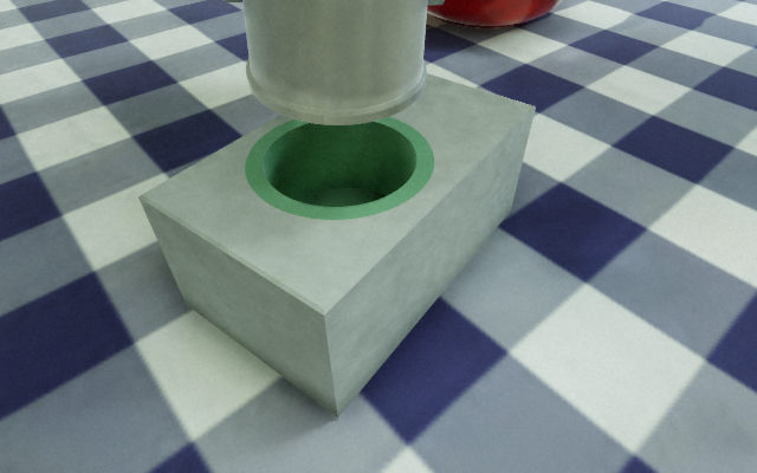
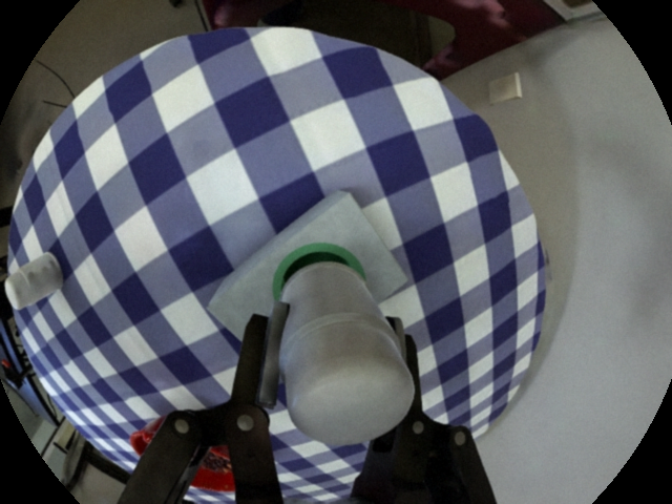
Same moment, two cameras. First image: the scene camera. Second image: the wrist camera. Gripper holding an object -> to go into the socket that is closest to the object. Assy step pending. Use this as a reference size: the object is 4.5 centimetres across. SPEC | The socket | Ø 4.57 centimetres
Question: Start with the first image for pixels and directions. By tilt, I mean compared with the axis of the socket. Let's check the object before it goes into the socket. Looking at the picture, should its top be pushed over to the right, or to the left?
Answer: Left
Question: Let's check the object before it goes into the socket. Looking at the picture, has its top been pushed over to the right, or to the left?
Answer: Right
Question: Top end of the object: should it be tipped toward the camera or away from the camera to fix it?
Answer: away
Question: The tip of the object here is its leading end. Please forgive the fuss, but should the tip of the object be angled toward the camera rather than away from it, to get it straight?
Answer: Yes
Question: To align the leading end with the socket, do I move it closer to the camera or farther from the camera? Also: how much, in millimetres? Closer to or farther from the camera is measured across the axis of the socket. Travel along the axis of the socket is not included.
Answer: farther, 3.2 mm
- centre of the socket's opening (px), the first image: [340, 157]
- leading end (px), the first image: [337, 73]
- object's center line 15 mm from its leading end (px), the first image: [336, 14]
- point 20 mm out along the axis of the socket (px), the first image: [335, 95]
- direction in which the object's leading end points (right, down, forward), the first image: [-0.04, 0.66, 0.75]
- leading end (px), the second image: [325, 306]
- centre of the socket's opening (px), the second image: [320, 288]
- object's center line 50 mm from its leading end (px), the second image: [343, 371]
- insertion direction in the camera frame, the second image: [-0.17, -0.28, 0.95]
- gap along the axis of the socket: 27.7 mm
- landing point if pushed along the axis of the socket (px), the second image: [319, 283]
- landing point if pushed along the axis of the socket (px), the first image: [343, 163]
